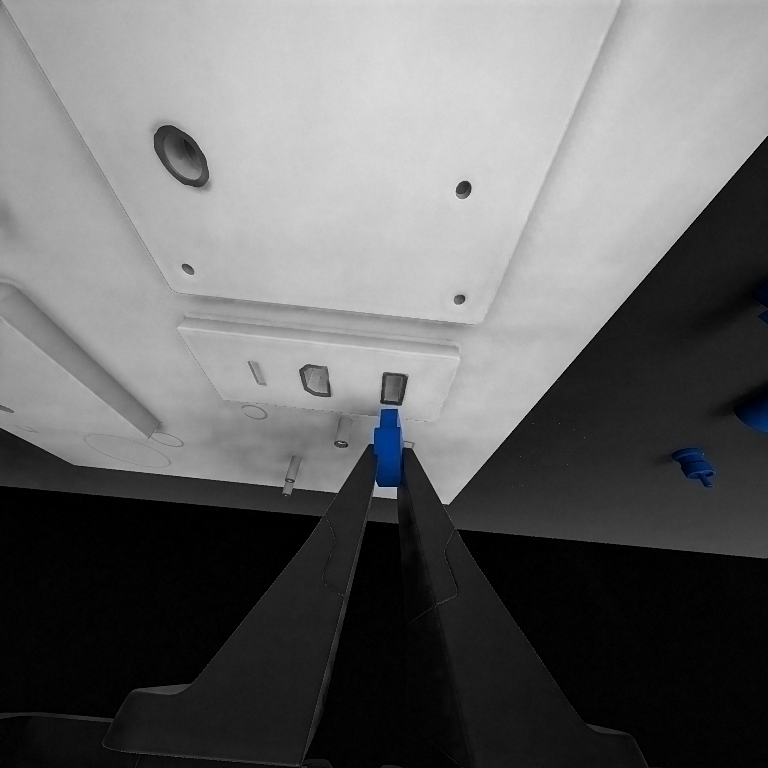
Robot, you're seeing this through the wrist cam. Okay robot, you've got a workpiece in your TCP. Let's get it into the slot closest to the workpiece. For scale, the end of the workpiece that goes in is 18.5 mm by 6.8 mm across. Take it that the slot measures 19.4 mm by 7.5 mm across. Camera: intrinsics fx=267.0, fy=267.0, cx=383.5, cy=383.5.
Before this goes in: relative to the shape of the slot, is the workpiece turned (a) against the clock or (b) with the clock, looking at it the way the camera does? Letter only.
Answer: a
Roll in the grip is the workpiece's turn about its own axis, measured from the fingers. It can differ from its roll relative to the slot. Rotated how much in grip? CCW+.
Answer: +15°
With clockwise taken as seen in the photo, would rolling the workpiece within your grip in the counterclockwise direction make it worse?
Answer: Yes
